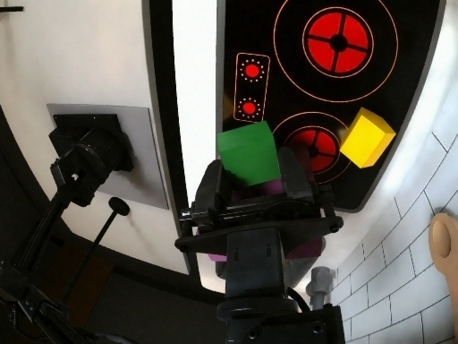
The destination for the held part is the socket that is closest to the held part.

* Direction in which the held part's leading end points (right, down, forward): [0.28, 0.75, 0.60]
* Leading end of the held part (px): (254, 173)

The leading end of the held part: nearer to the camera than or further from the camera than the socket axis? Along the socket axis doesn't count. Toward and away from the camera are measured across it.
Further

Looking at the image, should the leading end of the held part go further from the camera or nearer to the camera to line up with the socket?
Nearer
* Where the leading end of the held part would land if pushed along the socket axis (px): (256, 183)

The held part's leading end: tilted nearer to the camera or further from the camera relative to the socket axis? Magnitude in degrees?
0°

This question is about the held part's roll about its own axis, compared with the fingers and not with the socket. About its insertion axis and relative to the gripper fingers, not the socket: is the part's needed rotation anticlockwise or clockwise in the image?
clockwise

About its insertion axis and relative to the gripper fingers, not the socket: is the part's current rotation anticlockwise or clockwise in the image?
anticlockwise
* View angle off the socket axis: 45°
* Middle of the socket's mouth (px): (244, 203)
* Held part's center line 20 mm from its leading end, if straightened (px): (249, 153)

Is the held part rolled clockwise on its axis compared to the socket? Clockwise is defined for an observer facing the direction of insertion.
No

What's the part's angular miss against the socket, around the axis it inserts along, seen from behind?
12 degrees counterclockwise

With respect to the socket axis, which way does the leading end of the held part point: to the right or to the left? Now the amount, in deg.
1° right
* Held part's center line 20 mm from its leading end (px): (248, 153)
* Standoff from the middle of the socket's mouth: 11 mm
